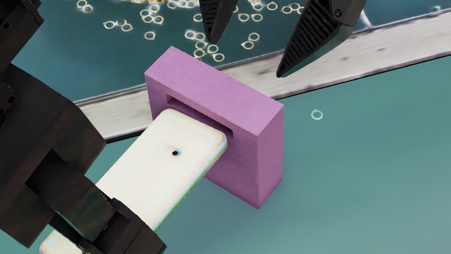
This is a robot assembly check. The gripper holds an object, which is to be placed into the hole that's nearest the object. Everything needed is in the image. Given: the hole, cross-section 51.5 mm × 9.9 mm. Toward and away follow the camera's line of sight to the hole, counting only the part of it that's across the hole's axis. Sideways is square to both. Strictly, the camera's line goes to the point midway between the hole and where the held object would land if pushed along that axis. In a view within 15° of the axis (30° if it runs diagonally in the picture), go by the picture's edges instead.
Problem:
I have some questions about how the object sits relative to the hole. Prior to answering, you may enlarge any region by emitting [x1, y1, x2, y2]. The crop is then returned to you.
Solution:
[80, 40, 270, 230]
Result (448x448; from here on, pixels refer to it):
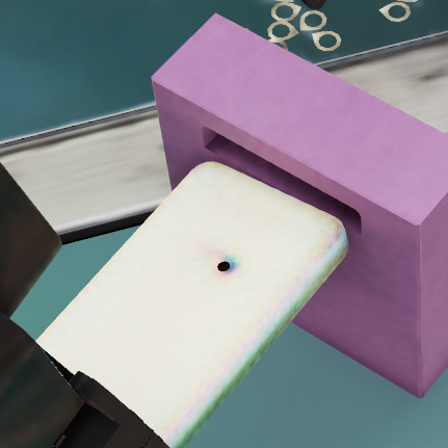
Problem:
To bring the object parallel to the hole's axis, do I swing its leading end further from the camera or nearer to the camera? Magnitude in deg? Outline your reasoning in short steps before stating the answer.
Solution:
Leading end at x=279, y=196
50 mm back along its center line: x=161, y=331
If it were straight, that would be at x=159, y=327
The difference has a component of 1.7 px further from the camera
At about 1.49 px/mm, that's 1.7 / 1.49 = 1.1 mm
Its rear end leans asin(1.1 / 50) = 1° that way, so its leading end points nearer to the camera
Final answer: further, 1°
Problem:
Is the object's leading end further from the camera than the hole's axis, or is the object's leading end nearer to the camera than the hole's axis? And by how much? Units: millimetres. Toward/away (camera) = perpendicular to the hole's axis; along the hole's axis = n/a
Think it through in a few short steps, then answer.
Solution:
Leading end at x=279, y=196, hole at x=280, y=179
Gap along the axis ≈ 0.5 mm
Pushed straight in, it lands at x=280, y=195
Its miss has a component of 11.6 px further from the camera
Scale that way ≈ 1.75 px/mm
Offset = 11.6 / 1.75 = 6.6 mm
Final answer: further, 6.6 mm
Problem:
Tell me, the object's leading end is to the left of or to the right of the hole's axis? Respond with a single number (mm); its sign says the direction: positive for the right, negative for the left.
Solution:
2.8
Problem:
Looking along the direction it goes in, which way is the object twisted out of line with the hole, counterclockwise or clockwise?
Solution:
It's twisted 7° counterclockwise out of line.
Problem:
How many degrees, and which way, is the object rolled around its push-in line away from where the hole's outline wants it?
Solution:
7° counterclockwise.
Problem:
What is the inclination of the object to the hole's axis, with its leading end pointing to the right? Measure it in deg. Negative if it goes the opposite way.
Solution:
-1
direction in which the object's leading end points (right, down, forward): [0.58, -0.68, 0.45]
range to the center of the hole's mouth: 50.8 cm
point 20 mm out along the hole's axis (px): x=233, y=230
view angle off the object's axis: 64°
